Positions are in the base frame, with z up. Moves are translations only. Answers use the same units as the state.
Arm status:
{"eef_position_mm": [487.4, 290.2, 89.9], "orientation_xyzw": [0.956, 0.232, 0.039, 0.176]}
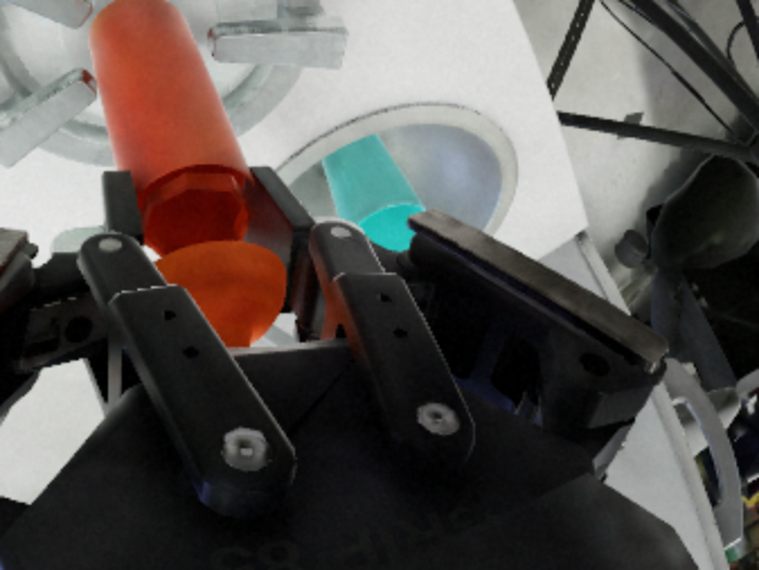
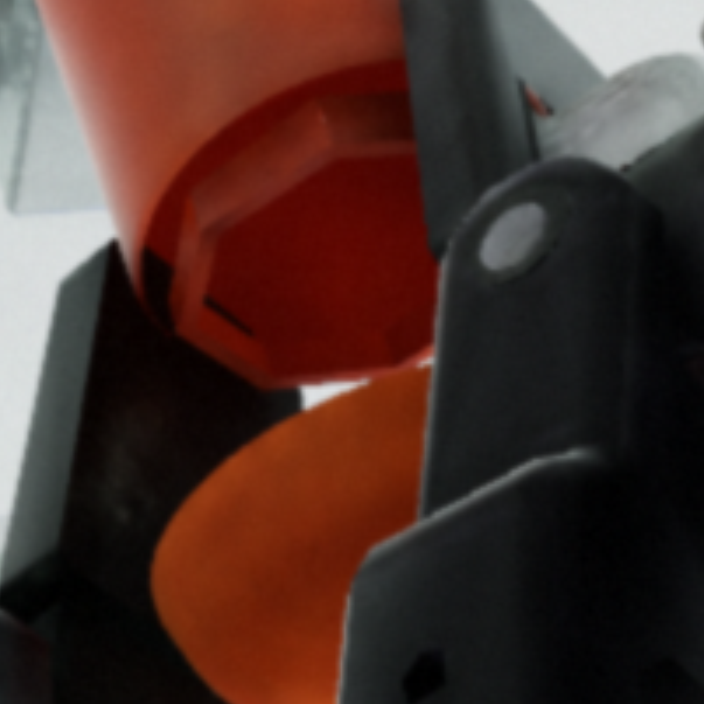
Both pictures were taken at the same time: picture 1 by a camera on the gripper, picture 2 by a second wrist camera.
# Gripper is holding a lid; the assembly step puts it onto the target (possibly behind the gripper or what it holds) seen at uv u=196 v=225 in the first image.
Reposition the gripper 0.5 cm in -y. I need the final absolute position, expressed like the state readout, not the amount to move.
[487.4, 285.2, 89.9]
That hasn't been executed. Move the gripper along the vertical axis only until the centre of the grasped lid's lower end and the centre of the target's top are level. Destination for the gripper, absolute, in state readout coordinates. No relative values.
[487.4, 290.2, 67.6]
